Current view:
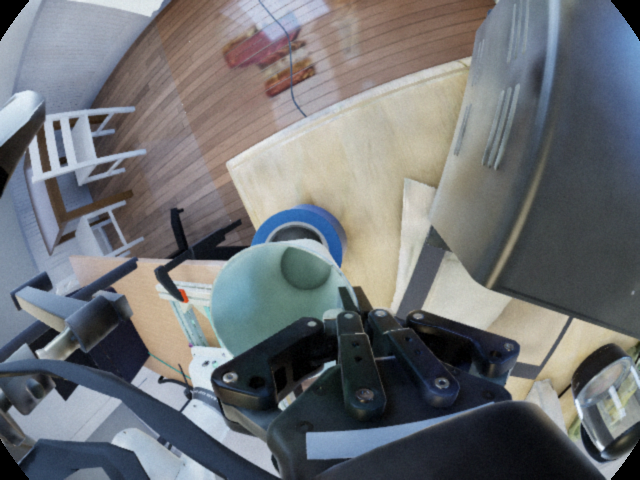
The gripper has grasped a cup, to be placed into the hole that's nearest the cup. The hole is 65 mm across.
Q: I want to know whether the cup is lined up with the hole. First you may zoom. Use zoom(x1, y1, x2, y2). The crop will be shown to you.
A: zoom(230, 200, 390, 360)
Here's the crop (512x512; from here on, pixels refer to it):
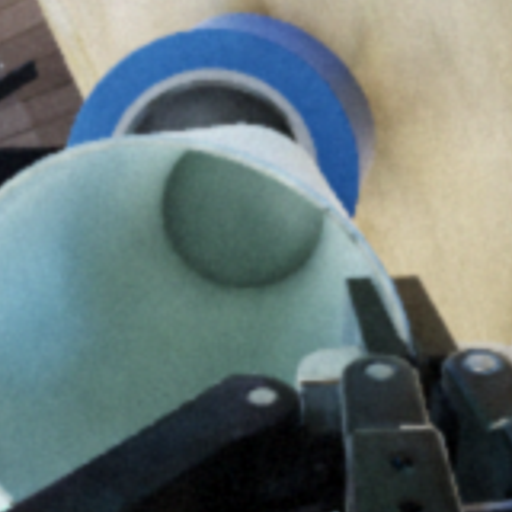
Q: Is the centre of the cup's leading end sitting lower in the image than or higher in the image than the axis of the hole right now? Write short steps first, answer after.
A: Leading end at (243, 208), hole at (210, 175)
Gap along the axis ≈ 7.1 mm
Pushed straight in, it lands at (243, 208)
Its miss has a component of 33.1 px toward the bottom of the picture
Scale that way ≈ 3.0 px/mm
Offset = 33.1 / 3.0 = 11.0 mm
So: Lower
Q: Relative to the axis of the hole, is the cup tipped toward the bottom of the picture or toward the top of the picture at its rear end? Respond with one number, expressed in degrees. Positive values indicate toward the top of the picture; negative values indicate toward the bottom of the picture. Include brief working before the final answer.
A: Leading end at (243, 208)
50 mm back along its center line: (222, 254)
If it were straight, that would be at (243, 209)
The difference has a component of 44.7 px toward the bottom of the picture
At about 3.75 px/mm, that's 44.7 / 3.75 = 11.9 mm
Its rear end leans asin(11.9 / 50) = 14° that way, so its leading end points toward the top of the picture
So: -14
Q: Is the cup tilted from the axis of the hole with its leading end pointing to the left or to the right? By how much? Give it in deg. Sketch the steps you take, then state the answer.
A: Leading end at (243, 208)
50 mm back along its center line: (222, 254)
If it were straight, that would be at (243, 209)
The difference has a component of 21.8 px to the left
At about 3.76 px/mm, that's 21.8 / 3.76 = 5.8 mm
Its rear end leans asin(5.8 / 50) = 7° that way, so its leading end points to the right
So: 7° right
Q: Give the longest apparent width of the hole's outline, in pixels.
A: 194
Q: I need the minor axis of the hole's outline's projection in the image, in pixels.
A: 192
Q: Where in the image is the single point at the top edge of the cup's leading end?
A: (241, 123)
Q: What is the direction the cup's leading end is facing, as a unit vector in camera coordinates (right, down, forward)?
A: [0.06, -0.15, 0.99]
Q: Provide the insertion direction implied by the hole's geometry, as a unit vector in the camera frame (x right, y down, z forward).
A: [-0.06, 0.09, 0.99]
